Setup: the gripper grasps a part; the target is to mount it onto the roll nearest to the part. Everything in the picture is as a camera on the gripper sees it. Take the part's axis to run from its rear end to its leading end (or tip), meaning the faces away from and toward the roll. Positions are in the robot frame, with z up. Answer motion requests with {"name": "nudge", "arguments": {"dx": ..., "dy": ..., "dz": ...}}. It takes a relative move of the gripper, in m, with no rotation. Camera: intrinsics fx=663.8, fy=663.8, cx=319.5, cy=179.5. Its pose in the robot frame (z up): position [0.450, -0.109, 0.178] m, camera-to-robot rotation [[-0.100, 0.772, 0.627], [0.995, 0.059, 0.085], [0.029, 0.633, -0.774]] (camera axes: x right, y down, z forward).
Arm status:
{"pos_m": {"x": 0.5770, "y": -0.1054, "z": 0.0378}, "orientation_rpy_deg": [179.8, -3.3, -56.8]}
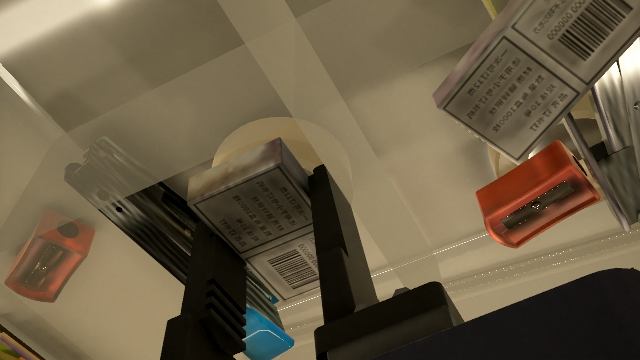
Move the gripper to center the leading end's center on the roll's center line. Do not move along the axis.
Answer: {"name": "nudge", "arguments": {"dx": 0.0102, "dy": 0.0006, "dz": 0.0000}}
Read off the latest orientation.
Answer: [179.8, -3.3, -56.8]
